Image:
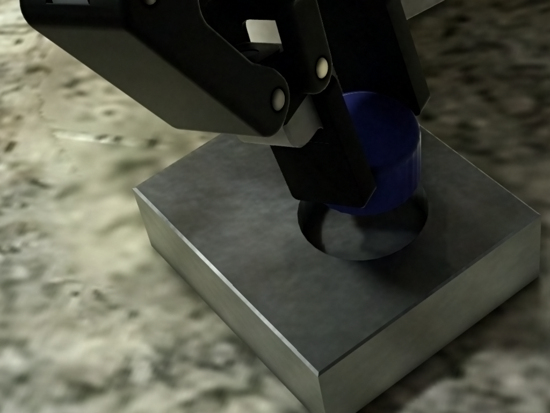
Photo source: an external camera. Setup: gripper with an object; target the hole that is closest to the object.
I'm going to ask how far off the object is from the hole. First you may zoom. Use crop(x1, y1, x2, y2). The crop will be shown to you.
crop(240, 60, 520, 340)
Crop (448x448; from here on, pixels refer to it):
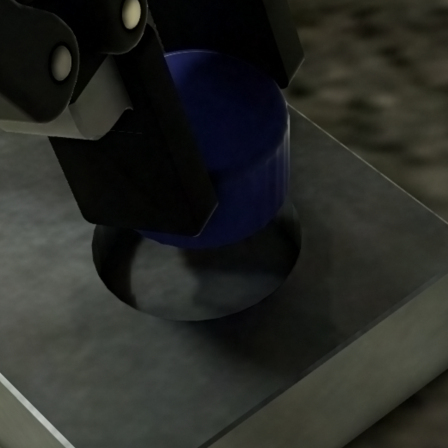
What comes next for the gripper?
Swing the object's back end 4° left and 3° away from the camera, pivoting on its lower end. Move the object 7.1 mm towards the camera. Then slide it straight in.
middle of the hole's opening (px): [196, 238]
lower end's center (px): [197, 177]
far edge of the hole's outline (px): [186, 163]
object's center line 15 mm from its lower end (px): [196, 116]
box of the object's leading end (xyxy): [106, 111, 288, 248]
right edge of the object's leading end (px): [289, 170]
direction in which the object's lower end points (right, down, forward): [0.07, 0.64, 0.77]
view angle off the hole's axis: 42°
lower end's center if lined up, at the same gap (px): [192, 209]
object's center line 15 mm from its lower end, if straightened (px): [189, 114]
